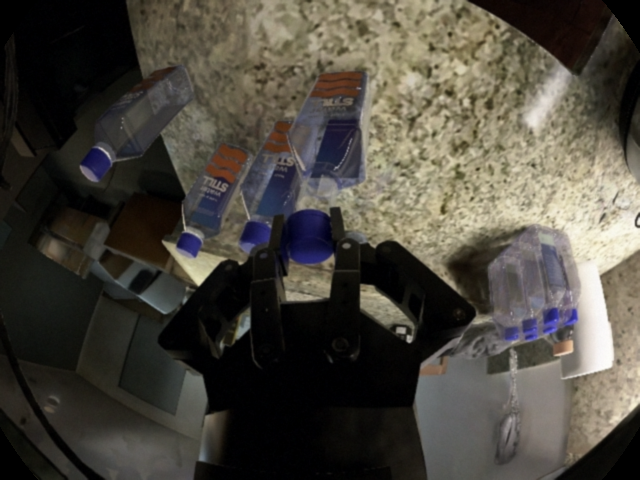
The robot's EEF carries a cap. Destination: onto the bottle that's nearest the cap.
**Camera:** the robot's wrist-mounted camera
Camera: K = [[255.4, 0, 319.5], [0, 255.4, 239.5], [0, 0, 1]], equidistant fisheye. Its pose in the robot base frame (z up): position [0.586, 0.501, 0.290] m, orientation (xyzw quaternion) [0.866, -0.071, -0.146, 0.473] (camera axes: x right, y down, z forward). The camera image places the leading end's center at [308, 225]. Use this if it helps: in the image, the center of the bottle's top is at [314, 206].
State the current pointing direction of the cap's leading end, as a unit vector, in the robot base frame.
[-0.26, -0.01, -0.97]
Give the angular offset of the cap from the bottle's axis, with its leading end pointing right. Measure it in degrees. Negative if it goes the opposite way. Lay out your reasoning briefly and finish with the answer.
Leading end at [308, 225]
20 mm back along its center line: [310, 250]
If it were straight, that would be at [302, 251]
The difference has a component of 7.4 px right
At about 1.6 px/mm, that's 7.4 / 1.6 = 4.6 mm
Its back end leans asin(4.6 / 20) = 13° that way, so its leading end points left
So: -13
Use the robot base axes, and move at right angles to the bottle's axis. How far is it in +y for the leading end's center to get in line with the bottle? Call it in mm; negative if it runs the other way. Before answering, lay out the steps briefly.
Move right ≈ 0.8 mm, along [0.90, -0.43, 0.00]
Move away from the camera ≈ -4.4 mm, along [-0.43, -0.90, 0.00]
y: 0.8 × -0.43 + -4.4 × -0.9 = 3.6 mm
So: 3.6
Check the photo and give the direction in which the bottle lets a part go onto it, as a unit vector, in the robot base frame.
[0.00, 0.00, -1.00]
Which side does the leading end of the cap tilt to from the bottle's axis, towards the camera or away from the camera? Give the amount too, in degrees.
Away, 7°
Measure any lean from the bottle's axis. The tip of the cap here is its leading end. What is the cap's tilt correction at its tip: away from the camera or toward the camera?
The tip needs 7° toward the camera.
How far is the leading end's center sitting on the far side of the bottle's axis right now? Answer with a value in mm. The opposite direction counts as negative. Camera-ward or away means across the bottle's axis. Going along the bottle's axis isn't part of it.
4.4
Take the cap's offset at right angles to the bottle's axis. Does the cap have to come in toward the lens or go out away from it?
in
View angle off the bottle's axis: 52°
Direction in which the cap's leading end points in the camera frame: [-0.06, -0.81, 0.58]
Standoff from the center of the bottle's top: 12.9 mm
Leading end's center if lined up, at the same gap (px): [311, 222]
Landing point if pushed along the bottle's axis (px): [312, 210]
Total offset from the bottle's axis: 4.4 mm
